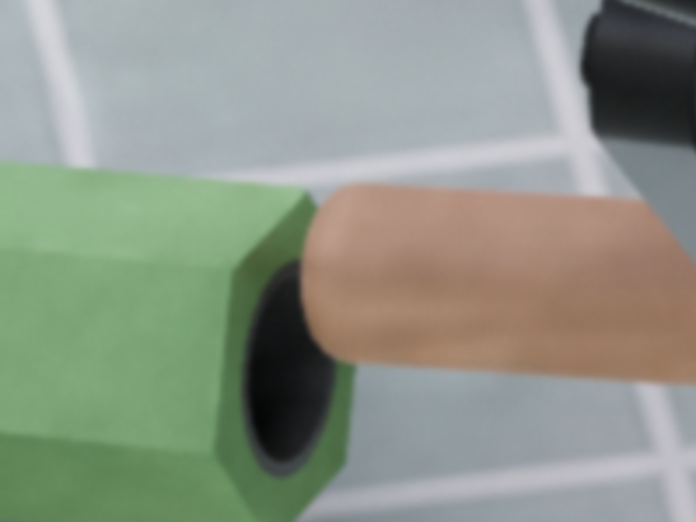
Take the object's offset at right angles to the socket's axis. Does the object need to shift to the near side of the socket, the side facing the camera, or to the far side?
far

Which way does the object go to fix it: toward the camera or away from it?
Away from the camera, 5.5 mm.

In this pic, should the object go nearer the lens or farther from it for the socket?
Farther

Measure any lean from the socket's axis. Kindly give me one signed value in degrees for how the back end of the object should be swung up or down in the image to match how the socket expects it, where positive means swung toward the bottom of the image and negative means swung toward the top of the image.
+2°

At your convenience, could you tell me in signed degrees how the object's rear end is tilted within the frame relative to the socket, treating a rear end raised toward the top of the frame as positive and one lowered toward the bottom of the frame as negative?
+2°

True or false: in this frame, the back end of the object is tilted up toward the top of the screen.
True

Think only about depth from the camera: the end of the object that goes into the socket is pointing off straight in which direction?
Toward the camera

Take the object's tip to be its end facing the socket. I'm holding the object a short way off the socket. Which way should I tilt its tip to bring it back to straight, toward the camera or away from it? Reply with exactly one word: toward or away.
away

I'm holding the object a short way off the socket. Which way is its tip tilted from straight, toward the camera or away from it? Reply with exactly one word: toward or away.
toward

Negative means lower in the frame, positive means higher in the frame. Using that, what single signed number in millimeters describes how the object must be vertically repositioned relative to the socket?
-8.5 mm

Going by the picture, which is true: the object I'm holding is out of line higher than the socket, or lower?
higher
